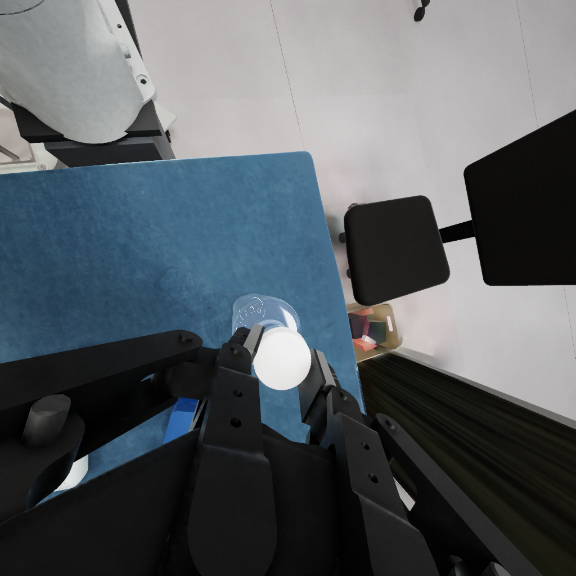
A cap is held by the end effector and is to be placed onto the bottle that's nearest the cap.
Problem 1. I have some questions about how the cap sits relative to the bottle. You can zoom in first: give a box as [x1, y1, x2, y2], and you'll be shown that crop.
[210, 280, 330, 400]
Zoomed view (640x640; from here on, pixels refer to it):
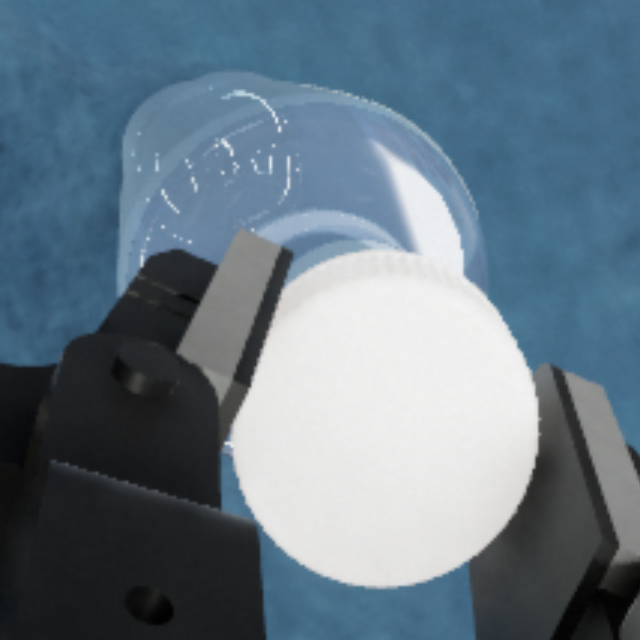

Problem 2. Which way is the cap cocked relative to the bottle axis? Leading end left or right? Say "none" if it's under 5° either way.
Right

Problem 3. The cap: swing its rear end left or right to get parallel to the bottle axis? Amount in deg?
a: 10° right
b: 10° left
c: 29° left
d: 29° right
a

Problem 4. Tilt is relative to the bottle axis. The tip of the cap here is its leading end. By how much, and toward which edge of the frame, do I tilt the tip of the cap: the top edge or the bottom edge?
3° toward the top edge
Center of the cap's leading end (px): [379, 393]
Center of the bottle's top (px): [321, 323]
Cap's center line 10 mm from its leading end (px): [384, 418]
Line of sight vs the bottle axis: 17°
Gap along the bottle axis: 35.4 mm
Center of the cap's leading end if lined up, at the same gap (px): [375, 397]
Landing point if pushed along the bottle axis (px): [324, 320]
